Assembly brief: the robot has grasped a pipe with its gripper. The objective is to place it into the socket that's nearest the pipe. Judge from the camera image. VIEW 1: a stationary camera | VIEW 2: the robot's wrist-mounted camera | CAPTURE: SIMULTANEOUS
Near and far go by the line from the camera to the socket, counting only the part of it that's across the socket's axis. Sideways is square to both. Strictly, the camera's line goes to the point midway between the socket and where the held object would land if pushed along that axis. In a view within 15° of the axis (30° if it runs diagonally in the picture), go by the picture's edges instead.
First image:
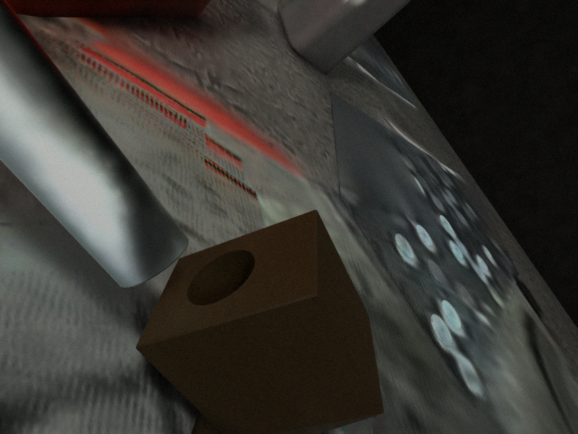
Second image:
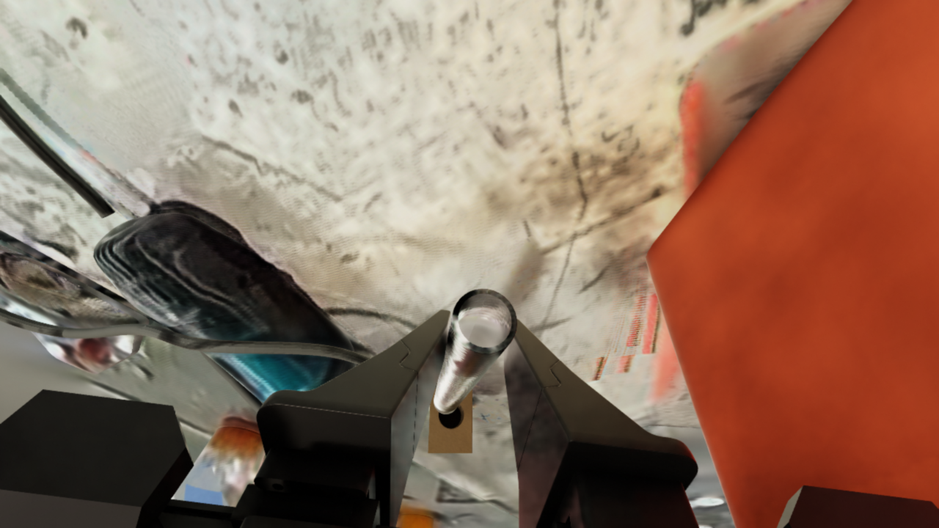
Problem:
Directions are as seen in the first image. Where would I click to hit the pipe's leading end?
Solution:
(156, 262)
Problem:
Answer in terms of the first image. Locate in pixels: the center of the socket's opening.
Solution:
(220, 275)
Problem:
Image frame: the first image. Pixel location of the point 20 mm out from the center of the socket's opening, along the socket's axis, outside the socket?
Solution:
(184, 225)
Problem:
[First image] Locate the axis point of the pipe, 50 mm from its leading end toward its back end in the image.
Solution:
(18, 99)
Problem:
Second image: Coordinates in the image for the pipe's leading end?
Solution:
(446, 401)
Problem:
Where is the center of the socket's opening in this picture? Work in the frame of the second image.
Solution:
(451, 414)
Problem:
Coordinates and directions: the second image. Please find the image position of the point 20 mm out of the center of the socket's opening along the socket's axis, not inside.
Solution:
(452, 414)
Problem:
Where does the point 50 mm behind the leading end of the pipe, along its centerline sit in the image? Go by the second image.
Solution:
(449, 394)
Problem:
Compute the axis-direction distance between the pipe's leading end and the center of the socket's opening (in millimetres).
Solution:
15 mm
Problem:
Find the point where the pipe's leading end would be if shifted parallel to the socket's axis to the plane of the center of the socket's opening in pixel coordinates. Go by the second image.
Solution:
(445, 402)
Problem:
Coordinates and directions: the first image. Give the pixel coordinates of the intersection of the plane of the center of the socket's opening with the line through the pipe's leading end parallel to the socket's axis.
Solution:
(186, 298)
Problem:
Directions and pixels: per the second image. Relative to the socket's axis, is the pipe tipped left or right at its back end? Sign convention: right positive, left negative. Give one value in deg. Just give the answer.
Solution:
1
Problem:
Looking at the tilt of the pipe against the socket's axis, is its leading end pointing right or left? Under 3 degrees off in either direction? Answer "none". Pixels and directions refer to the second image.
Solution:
none
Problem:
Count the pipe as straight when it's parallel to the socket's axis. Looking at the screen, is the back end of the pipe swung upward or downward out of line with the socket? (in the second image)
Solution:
upward
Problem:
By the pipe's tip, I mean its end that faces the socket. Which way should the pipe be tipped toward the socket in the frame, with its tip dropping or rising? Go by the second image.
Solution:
rising
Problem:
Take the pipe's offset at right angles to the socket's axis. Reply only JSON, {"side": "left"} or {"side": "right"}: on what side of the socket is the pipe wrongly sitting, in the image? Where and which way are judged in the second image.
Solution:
{"side": "left"}
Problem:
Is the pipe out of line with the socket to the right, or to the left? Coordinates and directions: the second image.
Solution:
left
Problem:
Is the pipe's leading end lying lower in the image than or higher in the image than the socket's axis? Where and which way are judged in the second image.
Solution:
Higher
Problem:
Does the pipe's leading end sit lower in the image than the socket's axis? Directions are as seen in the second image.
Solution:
No
